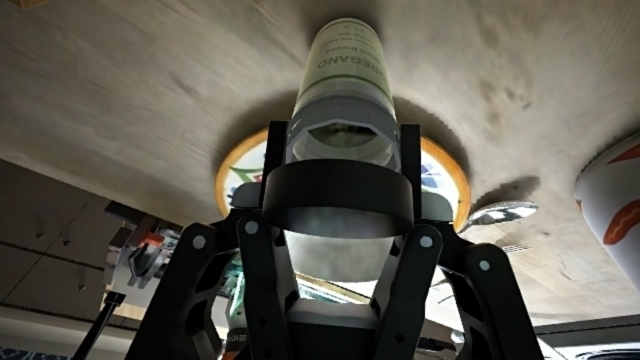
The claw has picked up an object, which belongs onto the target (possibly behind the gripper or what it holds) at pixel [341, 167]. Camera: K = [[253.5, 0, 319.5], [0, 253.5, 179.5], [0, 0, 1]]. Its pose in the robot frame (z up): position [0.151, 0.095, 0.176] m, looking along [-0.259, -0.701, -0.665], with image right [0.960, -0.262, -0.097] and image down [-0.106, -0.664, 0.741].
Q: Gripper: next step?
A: Tilt the object's rear end 20 deg to the near side, pivoting on its leading end. Then guide it straight on.

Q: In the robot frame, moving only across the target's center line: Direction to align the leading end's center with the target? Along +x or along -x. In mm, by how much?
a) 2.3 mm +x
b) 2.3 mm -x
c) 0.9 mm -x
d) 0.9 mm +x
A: d

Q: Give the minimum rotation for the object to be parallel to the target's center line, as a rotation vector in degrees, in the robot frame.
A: [-19, 5, 0]

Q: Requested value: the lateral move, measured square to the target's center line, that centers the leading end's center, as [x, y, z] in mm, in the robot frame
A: [0.9, 0.3, 0.0]

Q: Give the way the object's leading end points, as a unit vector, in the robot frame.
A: [0.08, 0.33, -0.94]

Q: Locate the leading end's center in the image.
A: (337, 189)

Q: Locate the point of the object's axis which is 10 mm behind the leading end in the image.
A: (336, 216)

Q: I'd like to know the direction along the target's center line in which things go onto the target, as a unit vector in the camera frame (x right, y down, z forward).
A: [0.10, -0.74, 0.66]

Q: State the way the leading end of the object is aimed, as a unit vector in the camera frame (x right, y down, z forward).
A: [0.09, -0.92, 0.37]

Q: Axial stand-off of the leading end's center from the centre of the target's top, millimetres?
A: 10.5 mm

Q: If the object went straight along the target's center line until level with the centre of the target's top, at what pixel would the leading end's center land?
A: (339, 168)
